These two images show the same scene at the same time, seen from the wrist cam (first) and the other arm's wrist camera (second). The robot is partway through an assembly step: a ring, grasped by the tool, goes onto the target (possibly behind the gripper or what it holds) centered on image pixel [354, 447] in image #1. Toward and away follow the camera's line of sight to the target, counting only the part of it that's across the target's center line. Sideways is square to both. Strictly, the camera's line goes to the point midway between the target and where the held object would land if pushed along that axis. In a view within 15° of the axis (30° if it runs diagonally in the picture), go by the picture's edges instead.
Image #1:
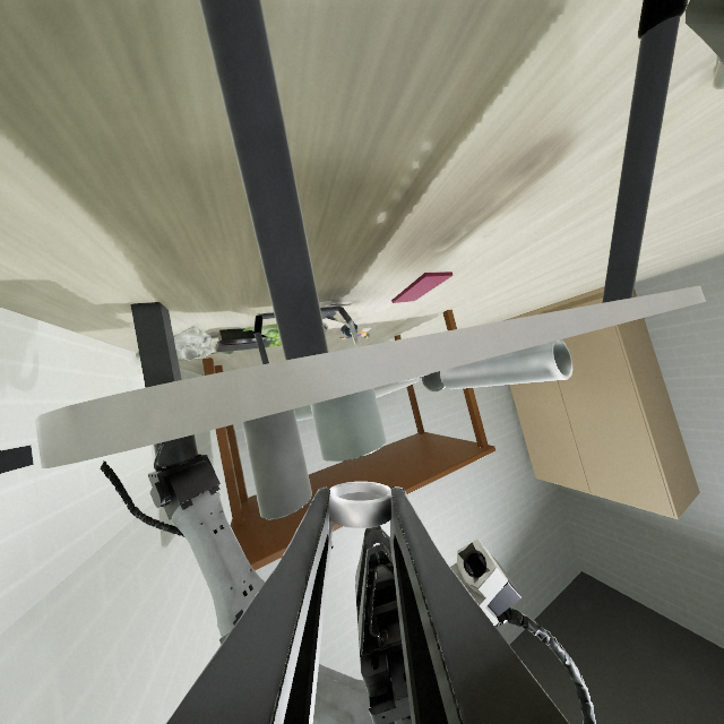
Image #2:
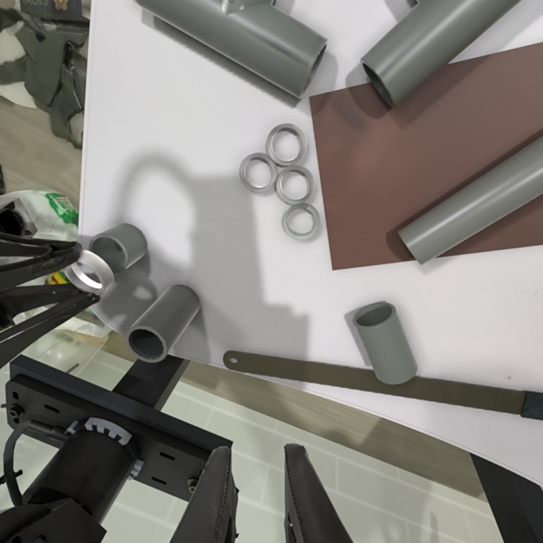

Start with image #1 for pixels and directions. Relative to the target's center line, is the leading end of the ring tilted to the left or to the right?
right
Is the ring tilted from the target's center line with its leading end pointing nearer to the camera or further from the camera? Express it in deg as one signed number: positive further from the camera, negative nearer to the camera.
7
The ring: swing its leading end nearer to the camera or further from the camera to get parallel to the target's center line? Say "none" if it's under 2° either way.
nearer
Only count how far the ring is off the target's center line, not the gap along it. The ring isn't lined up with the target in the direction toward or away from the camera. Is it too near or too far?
Too far
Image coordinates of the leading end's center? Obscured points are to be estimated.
[360, 490]
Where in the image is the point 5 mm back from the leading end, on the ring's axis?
[360, 504]
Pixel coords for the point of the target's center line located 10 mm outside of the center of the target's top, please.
[360, 473]
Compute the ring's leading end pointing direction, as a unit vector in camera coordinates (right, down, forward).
[0.00, -0.98, 0.22]
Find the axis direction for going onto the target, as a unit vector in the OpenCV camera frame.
[-0.23, -0.97, 0.07]
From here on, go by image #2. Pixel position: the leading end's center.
[93, 268]
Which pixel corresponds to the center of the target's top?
[108, 254]
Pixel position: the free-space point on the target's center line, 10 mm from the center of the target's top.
[97, 260]
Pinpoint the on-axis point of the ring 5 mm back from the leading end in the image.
[87, 274]
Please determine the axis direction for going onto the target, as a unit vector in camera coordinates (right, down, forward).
[0.18, -0.42, 0.89]
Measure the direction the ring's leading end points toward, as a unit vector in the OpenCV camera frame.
[0.31, -0.61, 0.73]
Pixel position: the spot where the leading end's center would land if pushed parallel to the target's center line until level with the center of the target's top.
[112, 256]
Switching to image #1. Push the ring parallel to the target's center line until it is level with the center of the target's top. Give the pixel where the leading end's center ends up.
[350, 447]
